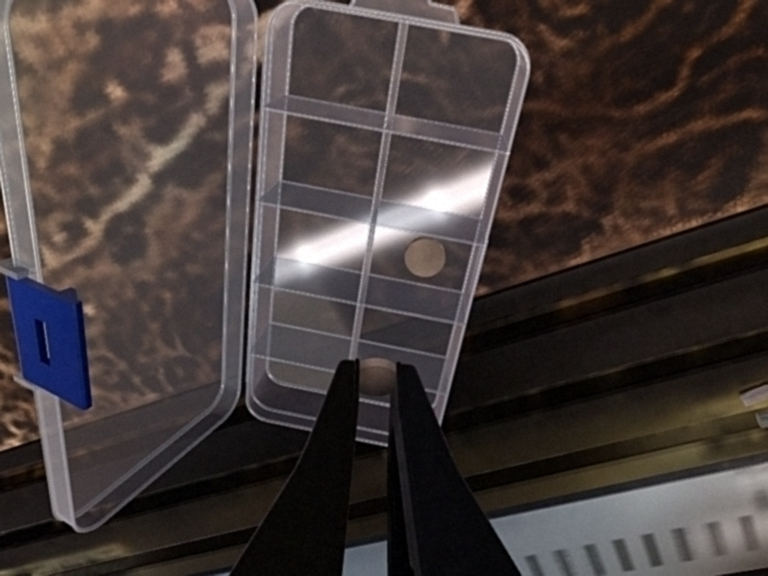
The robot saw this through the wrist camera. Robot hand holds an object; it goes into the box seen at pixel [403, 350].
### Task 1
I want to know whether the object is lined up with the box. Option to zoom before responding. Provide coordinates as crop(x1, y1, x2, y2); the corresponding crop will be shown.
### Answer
crop(280, 160, 590, 470)
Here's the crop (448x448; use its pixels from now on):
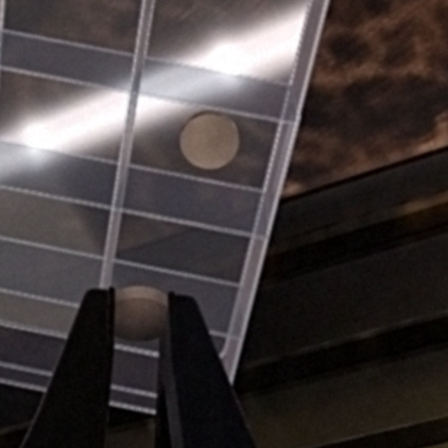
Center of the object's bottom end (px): [138, 303]
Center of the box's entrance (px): [179, 275]
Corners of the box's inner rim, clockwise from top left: [114, 210], [264, 239], [240, 336], [99, 308]
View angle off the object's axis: 51°
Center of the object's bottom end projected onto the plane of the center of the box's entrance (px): [156, 227]
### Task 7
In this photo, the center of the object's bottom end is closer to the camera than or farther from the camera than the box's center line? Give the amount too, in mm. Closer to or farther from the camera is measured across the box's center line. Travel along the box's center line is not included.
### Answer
Closer, 9.9 mm
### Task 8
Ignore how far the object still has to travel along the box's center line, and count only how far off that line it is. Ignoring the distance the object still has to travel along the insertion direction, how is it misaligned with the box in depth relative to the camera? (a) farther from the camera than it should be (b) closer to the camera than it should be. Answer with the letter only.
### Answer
b
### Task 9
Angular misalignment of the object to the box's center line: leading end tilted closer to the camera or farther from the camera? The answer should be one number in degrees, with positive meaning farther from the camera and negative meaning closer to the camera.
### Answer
-15
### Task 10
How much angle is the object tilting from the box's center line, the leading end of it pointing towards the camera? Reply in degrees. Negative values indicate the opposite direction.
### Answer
15
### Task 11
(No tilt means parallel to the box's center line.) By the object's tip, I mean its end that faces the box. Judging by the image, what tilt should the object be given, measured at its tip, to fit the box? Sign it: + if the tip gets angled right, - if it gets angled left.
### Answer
10°
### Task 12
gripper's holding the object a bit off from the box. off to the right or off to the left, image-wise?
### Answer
to the left
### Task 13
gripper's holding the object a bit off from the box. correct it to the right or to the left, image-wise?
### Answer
to the right
